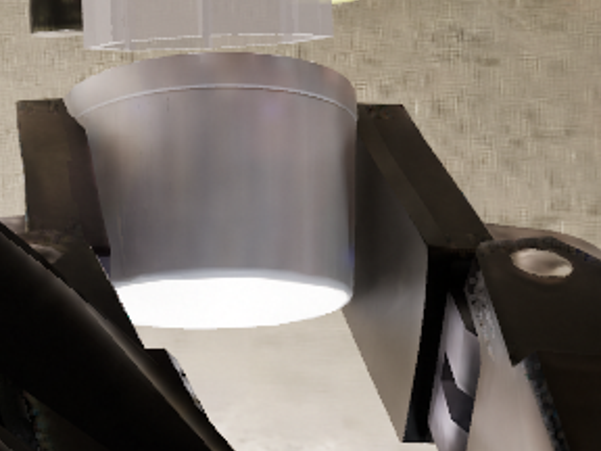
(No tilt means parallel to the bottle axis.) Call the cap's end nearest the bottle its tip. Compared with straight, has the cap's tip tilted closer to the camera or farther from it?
Farther from the camera.
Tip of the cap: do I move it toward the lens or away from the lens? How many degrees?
Toward the lens, 18°
